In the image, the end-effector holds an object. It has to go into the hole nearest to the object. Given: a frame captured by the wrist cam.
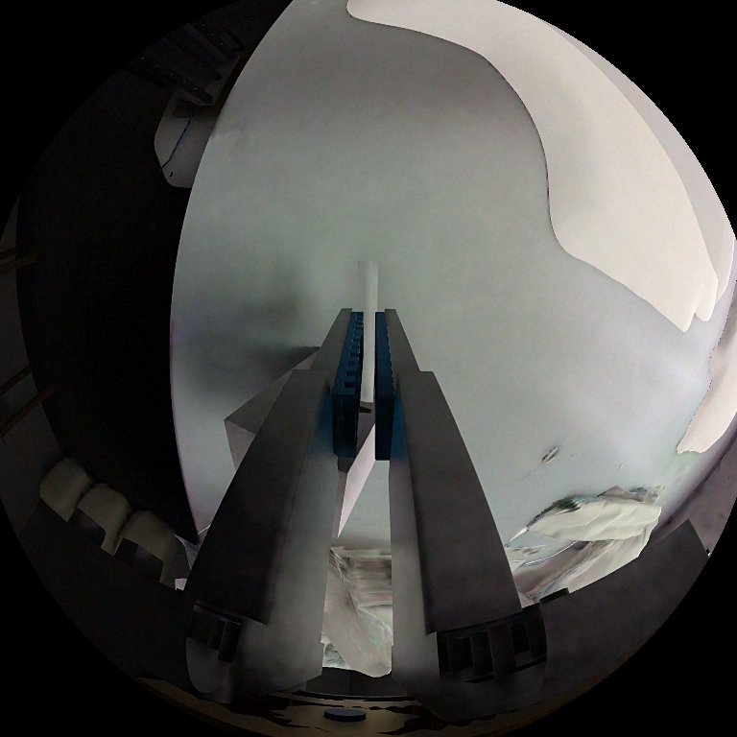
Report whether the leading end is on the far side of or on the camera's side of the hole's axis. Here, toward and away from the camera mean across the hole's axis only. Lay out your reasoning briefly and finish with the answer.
Leading end at (366, 401), hole at (359, 409)
Gap along the axis ≈ 2.6 mm
Pushed straight in, it lands at (365, 407)
Its miss has a component of 2.7 px away from the camera
Scale that way ≈ 1.59 px/mm
Offset = 2.7 / 1.59 = 1.7 mm
=> far side
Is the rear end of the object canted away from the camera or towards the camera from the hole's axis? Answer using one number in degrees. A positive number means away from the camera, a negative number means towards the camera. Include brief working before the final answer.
If it were straight, the object would be seen about 56° from end-on
It's seen about 67° from end-on
Its rear end leans 67 - 56 = 11° away from the camera, so its leading end points towards the camera
=> 11
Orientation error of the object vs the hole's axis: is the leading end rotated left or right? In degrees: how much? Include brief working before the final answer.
Leading end at (366, 401)
30 mm back along its center line: (366, 317)
If it were straight, that would be at (380, 321)
The difference has a component of 14.6 px left
At about 3.13 px/mm, that's 14.6 / 3.13 = 4.7 mm
Its rear end leans asin(4.7 / 30) = 9° that way, so its leading end points right
=> 9° right
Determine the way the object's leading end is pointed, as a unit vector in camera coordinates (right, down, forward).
[-0.01, 0.96, 0.28]
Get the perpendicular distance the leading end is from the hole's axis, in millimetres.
2.6
